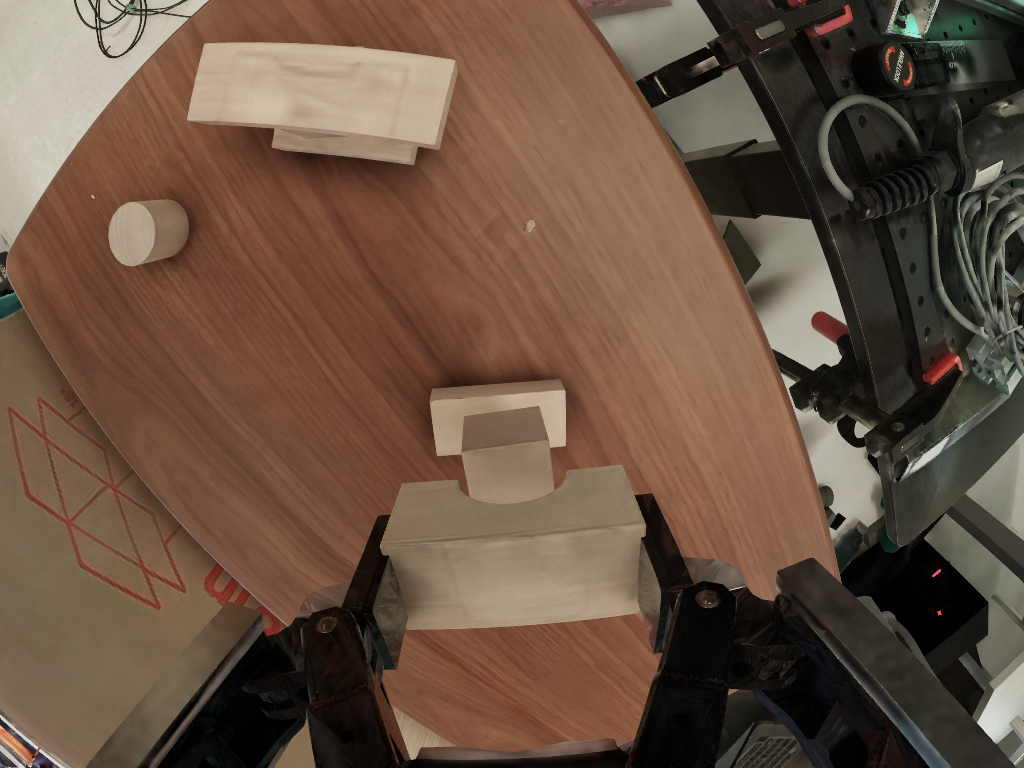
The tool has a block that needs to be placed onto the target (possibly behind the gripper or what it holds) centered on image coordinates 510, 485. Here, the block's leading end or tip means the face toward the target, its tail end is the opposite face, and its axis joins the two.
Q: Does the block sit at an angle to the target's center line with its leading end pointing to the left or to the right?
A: right

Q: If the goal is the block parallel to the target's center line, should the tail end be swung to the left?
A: no

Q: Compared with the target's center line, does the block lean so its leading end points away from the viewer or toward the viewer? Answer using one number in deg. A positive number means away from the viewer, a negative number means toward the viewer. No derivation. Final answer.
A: 1

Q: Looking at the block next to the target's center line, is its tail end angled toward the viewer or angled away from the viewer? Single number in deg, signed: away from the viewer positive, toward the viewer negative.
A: -1

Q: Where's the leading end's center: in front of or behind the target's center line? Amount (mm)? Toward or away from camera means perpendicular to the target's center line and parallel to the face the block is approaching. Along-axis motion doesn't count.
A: 5.1 mm in front

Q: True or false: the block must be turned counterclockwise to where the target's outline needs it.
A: True
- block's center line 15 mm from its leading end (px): (516, 550)
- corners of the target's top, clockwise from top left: (459, 452), (550, 439), (557, 514), (474, 526)
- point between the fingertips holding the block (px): (515, 525)
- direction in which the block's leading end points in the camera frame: [0.00, -0.33, 0.94]
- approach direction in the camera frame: [-0.06, -0.35, 0.94]
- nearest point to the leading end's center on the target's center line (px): (516, 532)
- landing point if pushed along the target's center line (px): (510, 472)
